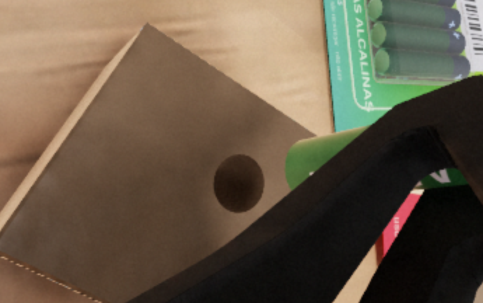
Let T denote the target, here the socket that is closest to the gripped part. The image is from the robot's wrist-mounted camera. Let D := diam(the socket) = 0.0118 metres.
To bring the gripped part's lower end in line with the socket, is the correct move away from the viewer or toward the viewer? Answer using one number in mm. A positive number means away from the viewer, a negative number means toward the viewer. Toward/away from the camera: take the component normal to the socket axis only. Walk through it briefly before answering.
Leading end at [304, 170], socket at [239, 183]
Gap along the axis ≈ 26.3 mm
Pushed straight in, it lands at [238, 182]
Its miss has a component of 0.8 px toward the viewer
Scale that way ≈ 4.31 px/mm
Offset = 0.8 / 4.31 = 0.2 mm
=> 0.2

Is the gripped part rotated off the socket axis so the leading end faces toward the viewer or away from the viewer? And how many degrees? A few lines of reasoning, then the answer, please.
If it were straight, the gripped part would be seen about 33° from end-on
It's seen about 45° from end-on
Its rear end leans 45 - 33 = 12° away from the viewer, so its leading end points toward the viewer
=> toward, 12°

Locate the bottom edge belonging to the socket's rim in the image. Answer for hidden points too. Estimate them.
[243, 212]

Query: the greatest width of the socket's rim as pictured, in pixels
58 px

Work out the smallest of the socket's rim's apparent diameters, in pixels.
50 px

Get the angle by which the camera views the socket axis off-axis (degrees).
26°
